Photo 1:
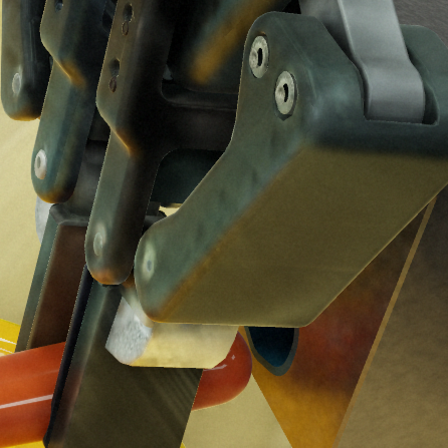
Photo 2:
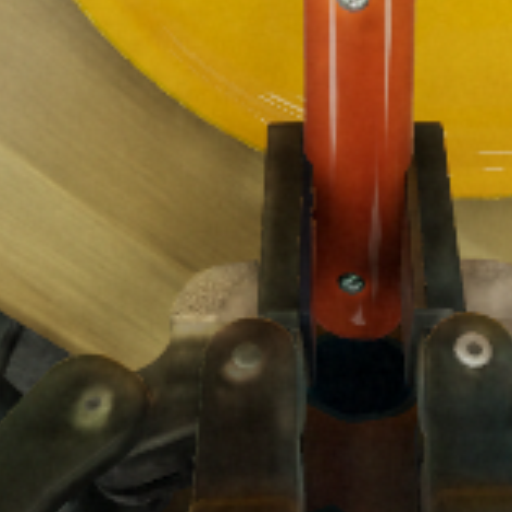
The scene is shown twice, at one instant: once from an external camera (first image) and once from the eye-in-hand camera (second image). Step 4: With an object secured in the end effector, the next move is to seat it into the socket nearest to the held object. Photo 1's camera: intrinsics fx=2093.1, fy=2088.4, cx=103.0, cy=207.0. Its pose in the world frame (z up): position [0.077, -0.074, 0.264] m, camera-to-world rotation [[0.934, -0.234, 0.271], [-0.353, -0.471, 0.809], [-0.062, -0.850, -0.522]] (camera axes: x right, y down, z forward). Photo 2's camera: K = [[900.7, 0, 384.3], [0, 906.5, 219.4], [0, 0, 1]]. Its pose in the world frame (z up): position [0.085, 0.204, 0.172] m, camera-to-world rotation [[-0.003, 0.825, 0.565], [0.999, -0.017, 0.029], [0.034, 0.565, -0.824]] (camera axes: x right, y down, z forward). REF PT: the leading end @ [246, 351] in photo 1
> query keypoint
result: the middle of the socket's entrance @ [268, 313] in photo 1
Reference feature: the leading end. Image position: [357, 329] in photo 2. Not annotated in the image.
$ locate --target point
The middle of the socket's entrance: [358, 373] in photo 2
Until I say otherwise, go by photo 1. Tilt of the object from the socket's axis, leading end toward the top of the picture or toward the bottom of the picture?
up
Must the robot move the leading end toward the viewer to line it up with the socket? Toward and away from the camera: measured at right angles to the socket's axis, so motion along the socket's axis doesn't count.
yes
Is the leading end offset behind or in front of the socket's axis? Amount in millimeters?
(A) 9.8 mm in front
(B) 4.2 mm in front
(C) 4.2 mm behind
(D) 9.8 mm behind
C
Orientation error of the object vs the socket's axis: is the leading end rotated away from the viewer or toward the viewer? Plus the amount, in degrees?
toward, 6°
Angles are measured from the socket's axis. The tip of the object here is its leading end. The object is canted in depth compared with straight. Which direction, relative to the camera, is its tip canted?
Toward the camera
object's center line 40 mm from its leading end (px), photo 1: [31, 396]
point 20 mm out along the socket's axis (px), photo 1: [164, 318]
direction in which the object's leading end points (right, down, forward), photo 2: [-0.02, 0.78, 0.62]
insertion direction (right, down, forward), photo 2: [-0.01, 0.67, 0.75]
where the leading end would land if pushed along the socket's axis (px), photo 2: [358, 337]
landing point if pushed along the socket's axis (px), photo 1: [259, 351]
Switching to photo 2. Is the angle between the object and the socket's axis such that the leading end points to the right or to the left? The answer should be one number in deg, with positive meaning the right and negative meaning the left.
-1
